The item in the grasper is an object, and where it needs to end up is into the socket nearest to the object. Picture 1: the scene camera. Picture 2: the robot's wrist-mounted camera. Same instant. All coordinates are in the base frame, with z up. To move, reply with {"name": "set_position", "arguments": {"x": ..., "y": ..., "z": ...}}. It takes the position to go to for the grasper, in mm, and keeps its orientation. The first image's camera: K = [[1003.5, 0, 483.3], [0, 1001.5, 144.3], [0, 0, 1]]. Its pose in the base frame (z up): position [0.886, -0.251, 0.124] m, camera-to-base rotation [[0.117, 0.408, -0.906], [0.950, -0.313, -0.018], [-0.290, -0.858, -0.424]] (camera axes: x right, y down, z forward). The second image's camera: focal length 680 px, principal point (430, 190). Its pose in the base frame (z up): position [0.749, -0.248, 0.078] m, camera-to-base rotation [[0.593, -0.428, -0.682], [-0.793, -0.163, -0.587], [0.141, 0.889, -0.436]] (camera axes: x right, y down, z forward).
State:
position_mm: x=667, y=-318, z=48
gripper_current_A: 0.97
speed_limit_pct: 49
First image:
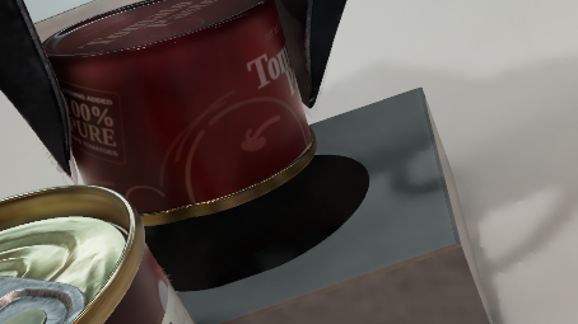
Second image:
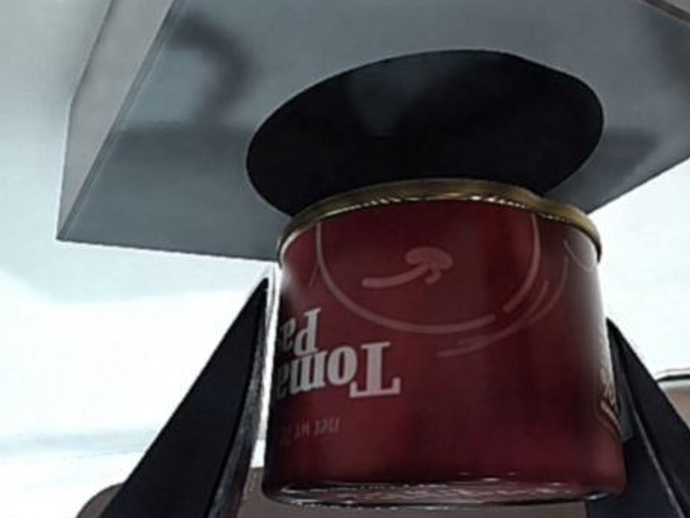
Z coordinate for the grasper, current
48 mm
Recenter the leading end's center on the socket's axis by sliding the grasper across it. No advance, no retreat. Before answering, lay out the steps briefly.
Now at x=667, y=-318, z=48
Move by x=12, y=10, z=0
x: 667 + 12 = 679
y: -318 + 10 = -308
z: 48 + 0 = 48
Final answer: {"name": "set_position", "arguments": {"x": 679, "y": -308, "z": 48}}
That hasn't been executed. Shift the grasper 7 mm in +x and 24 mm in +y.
{"name": "set_position", "arguments": {"x": 674, "y": -294, "z": 48}}
